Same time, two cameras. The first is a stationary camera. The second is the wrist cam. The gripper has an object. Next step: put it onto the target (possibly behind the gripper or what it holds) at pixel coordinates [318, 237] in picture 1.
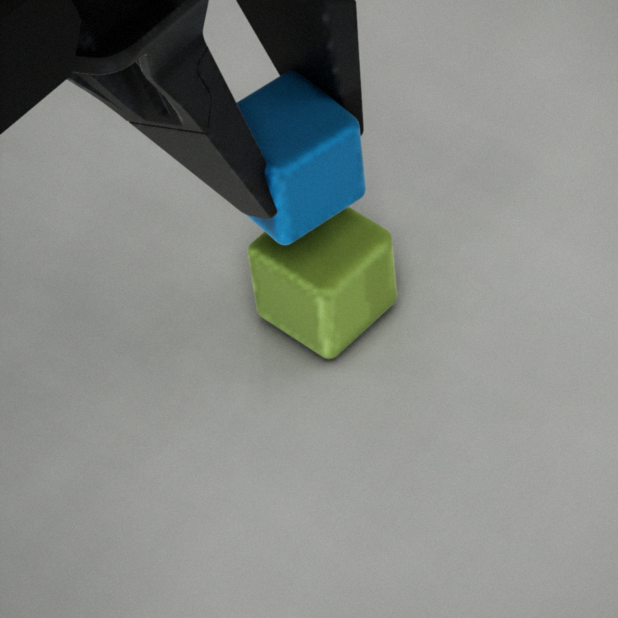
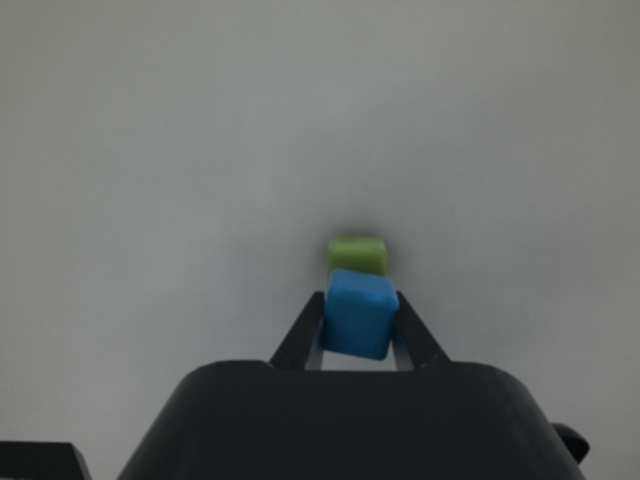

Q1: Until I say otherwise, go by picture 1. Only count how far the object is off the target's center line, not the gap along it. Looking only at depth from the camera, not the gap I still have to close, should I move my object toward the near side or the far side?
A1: Toward the near side.
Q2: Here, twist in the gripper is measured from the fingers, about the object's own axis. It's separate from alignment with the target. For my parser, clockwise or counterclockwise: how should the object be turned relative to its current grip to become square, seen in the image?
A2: counterclockwise
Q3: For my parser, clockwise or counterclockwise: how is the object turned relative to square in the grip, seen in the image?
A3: clockwise
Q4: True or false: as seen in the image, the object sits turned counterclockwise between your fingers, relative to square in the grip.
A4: False
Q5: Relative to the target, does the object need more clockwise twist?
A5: No.
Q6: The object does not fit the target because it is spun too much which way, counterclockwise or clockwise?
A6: clockwise
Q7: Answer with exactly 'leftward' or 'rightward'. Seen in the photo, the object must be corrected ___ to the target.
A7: rightward
